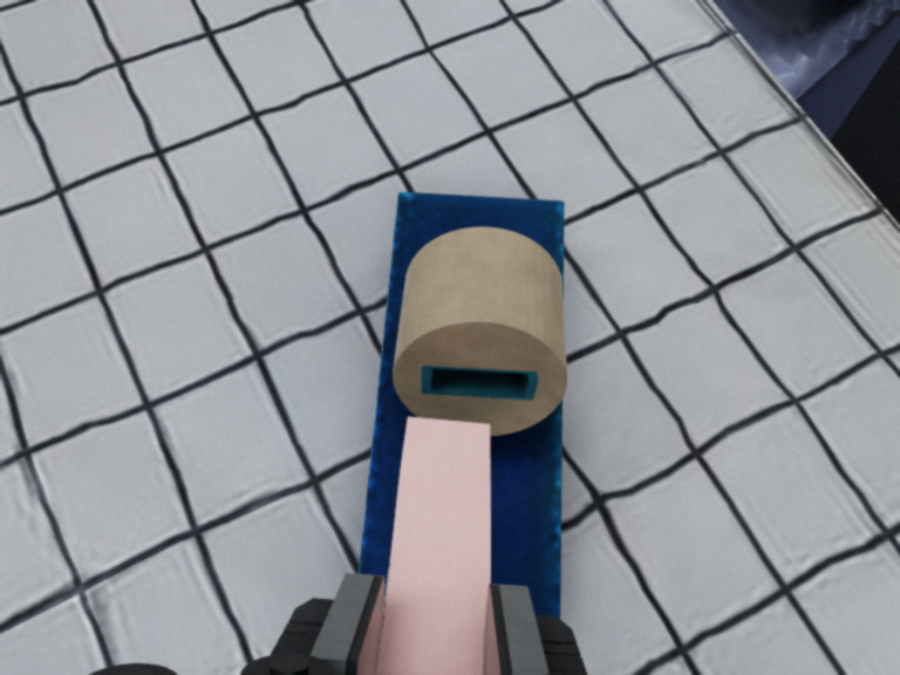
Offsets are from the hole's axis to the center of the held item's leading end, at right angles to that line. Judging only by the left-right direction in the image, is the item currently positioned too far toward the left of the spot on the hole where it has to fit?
Yes

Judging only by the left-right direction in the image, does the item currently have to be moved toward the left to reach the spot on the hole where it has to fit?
No

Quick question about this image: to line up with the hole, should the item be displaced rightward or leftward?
It should be displaced rightward.

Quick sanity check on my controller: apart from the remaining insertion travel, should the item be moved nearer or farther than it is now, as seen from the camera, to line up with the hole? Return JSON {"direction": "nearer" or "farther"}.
{"direction": "farther"}

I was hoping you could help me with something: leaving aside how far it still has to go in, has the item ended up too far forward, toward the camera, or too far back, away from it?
forward

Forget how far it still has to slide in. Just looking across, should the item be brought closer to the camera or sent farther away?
farther away

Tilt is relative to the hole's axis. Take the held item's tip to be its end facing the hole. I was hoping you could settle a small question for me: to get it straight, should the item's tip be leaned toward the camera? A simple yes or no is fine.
Yes
